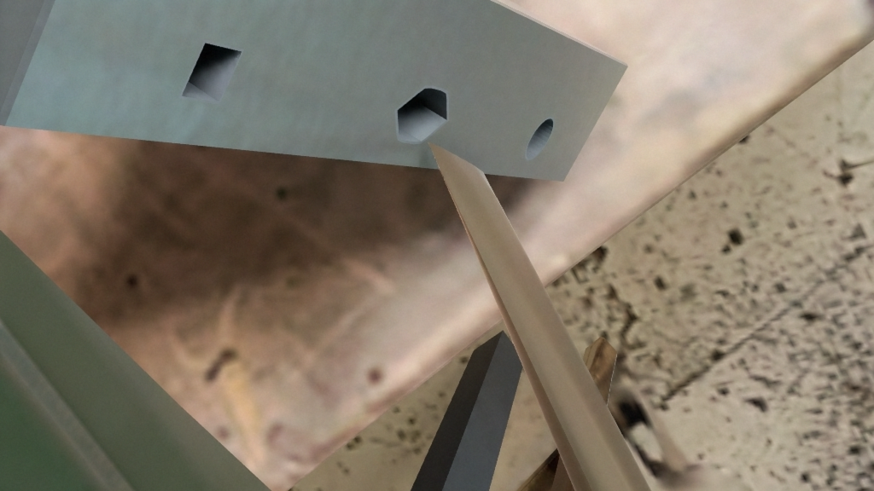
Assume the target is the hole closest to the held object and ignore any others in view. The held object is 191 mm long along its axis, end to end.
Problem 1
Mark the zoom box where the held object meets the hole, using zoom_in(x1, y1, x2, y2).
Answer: zoom_in(290, 20, 680, 410)
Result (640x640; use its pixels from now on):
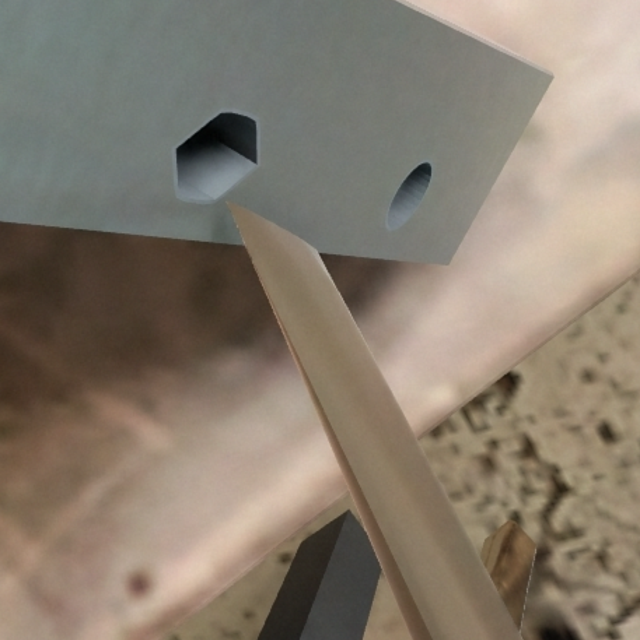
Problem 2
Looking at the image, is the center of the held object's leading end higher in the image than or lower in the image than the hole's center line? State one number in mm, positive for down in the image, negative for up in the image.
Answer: 2.7
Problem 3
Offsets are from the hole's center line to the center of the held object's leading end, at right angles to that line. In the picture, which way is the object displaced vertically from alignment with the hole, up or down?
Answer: Down
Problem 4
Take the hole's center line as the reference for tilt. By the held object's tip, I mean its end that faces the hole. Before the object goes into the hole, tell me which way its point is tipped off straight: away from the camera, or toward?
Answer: Away
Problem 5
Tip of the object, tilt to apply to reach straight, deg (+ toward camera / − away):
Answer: 23°
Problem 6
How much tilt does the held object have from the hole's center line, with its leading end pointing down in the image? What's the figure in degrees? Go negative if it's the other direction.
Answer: -24
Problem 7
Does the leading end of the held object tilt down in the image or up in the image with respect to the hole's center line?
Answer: up
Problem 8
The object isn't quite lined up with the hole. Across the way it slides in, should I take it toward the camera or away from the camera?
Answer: toward
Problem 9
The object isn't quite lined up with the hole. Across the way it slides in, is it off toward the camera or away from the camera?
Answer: away
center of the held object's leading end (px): (272, 226)
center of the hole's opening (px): (218, 157)
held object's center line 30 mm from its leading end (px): (389, 475)
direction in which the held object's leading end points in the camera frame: [-0.31, -0.74, 0.60]
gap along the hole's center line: 3.8 mm
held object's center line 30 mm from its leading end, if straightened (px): (542, 395)
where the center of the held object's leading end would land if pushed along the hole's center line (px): (241, 206)
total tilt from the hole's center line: 33°
